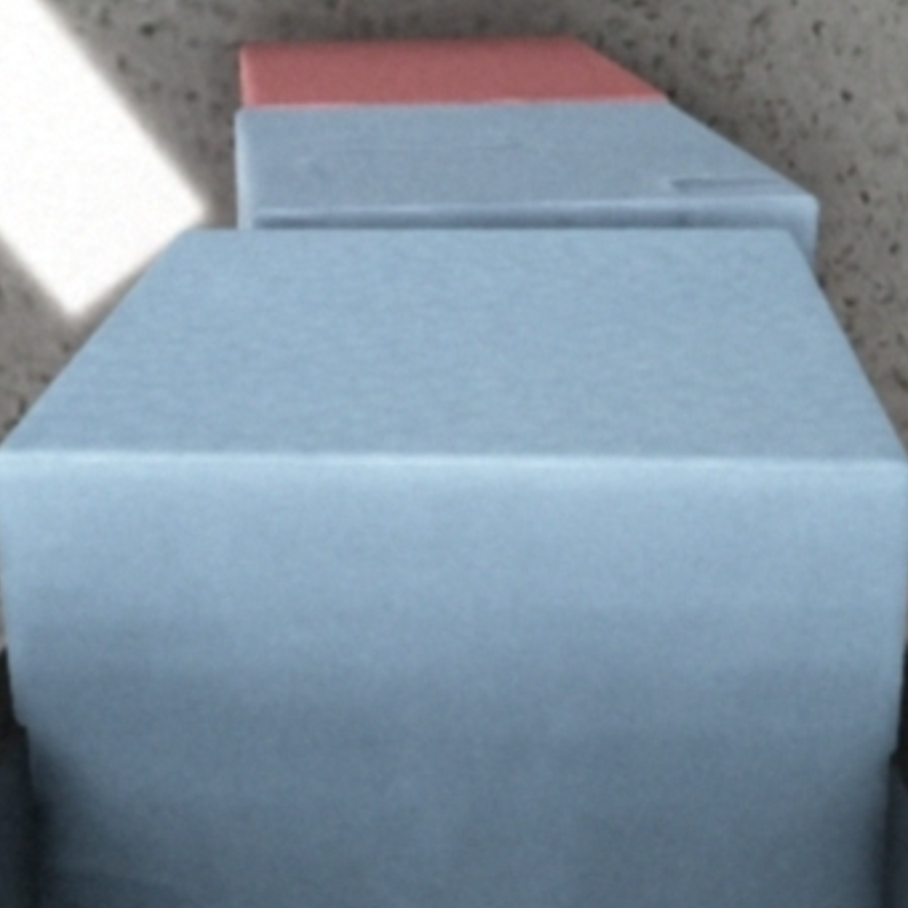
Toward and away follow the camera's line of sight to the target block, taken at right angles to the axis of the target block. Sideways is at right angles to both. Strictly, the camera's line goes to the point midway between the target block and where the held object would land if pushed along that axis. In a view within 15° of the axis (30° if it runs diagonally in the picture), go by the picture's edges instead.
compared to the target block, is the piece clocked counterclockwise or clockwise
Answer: counterclockwise
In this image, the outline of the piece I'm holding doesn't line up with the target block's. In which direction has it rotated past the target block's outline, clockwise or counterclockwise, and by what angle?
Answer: Counterclockwise, 2°.
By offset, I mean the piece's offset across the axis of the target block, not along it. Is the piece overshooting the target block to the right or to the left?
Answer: left
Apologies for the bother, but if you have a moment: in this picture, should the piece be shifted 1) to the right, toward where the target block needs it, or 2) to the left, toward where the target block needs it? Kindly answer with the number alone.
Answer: 1
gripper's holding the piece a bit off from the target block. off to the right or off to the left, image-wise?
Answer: to the left
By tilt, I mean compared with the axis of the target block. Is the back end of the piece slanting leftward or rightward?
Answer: It slants leftward.
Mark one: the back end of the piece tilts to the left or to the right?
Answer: left
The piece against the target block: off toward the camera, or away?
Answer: toward the camera
